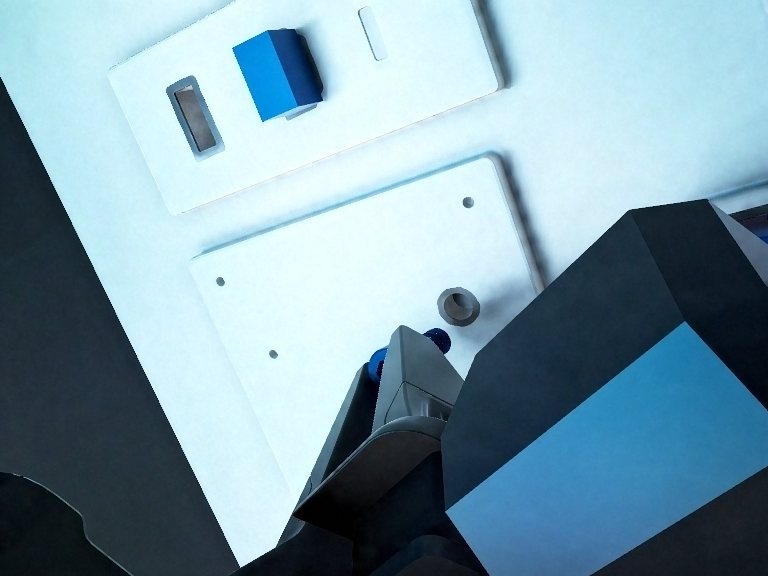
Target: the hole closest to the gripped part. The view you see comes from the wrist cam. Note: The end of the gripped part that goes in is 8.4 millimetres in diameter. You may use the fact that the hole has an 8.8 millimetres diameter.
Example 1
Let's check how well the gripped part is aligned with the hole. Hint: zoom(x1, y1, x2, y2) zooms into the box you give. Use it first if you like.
zoom(380, 280, 480, 380)
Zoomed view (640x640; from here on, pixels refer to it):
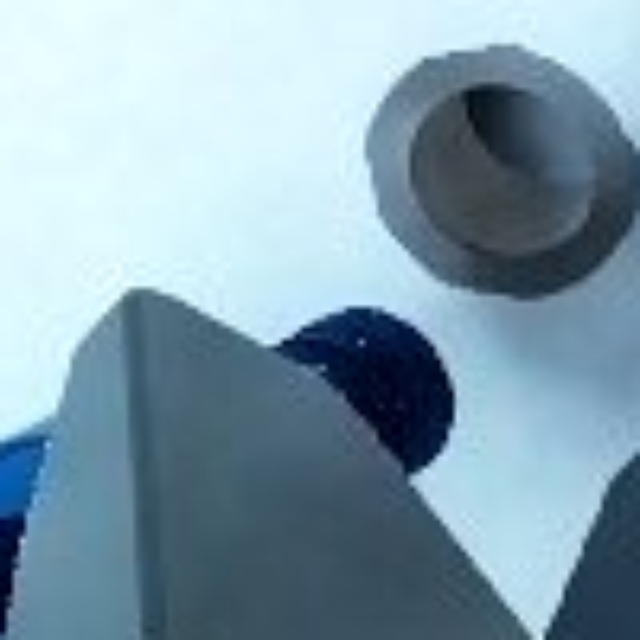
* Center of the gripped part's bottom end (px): (374, 392)
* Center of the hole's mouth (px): (501, 173)
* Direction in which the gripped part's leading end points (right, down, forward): [0.52, -0.21, 0.83]
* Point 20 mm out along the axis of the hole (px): (383, 345)
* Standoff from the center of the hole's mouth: 10.6 mm
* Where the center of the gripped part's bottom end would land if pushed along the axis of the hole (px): (435, 300)
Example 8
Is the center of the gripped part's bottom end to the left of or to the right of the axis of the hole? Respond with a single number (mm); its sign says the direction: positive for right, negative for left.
-2.9
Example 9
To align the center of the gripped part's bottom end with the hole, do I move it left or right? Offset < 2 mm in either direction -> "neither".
Right
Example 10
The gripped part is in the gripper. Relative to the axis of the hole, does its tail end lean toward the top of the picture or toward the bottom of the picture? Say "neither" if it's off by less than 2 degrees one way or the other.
Up
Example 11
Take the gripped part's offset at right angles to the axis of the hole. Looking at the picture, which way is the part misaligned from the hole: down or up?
Down
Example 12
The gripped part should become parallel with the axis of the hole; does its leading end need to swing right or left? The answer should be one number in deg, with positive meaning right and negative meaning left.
-12
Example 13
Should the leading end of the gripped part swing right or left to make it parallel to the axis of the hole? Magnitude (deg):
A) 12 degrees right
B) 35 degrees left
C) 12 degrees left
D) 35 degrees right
C
